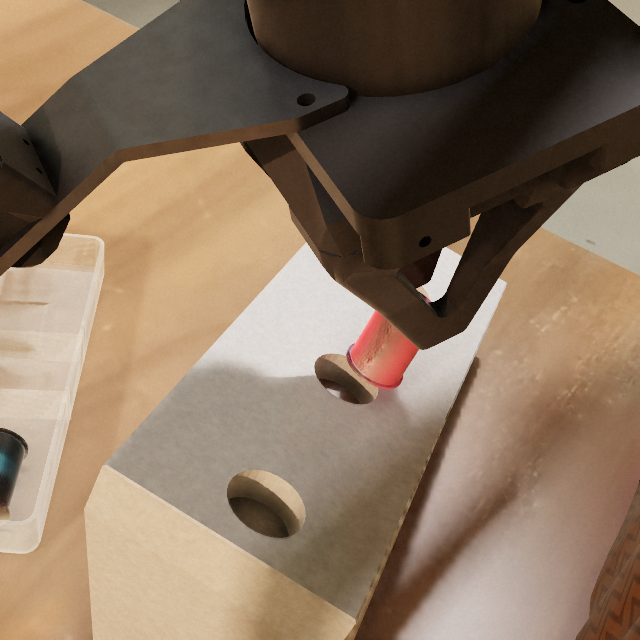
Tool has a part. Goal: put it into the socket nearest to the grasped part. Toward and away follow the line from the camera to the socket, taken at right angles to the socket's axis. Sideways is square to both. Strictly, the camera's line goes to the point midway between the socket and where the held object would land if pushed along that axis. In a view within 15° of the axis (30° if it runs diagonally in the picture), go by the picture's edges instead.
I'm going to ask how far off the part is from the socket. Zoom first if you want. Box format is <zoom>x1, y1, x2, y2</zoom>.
<zoom>260, 270, 450, 460</zoom>
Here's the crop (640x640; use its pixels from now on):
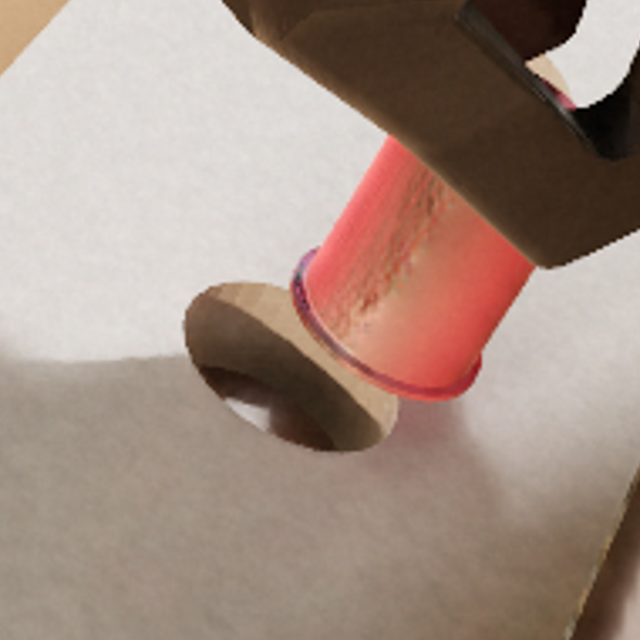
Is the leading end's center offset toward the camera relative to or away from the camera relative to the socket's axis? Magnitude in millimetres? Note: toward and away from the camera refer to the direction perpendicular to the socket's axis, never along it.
Away, 5.7 mm
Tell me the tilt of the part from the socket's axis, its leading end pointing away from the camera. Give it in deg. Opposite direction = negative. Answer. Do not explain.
0
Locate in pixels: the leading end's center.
[383, 328]
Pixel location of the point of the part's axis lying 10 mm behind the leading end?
[436, 242]
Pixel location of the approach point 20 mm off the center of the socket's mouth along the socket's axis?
[395, 188]
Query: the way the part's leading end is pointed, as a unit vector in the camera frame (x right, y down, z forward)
[-0.41, 0.73, 0.55]
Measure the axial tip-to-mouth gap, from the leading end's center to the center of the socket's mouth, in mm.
3.9 mm
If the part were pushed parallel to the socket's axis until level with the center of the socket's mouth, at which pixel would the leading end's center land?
[363, 361]
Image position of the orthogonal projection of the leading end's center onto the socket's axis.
[312, 331]
